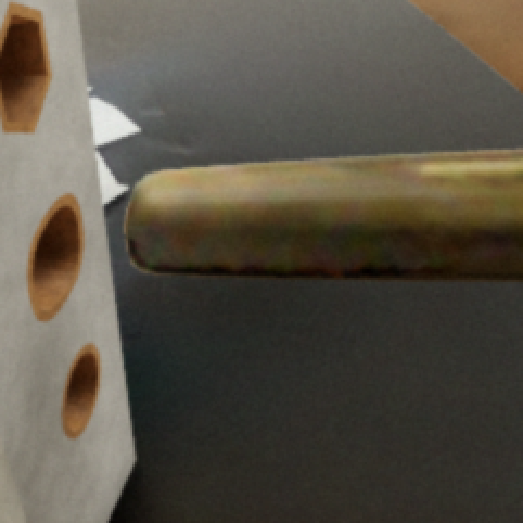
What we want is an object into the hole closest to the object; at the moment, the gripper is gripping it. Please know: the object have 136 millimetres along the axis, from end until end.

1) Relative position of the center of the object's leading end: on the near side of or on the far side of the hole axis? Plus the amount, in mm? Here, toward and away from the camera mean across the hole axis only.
1 mm to the near side

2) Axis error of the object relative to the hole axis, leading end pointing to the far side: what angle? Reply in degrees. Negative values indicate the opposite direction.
-7

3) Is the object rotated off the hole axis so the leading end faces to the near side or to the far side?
Near side

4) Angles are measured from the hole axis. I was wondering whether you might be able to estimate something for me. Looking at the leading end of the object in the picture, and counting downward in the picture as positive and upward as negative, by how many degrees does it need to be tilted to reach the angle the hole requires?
-6°

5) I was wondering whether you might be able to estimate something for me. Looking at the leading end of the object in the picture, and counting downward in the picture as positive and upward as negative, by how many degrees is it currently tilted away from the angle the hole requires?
+6°
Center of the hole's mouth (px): (57, 257)
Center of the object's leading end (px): (130, 223)
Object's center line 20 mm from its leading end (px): (326, 219)
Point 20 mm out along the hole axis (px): (224, 276)
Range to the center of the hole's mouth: 9.6 cm
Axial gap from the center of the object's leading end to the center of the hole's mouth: 9 mm
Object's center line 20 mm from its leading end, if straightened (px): (323, 238)
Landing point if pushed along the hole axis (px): (60, 218)
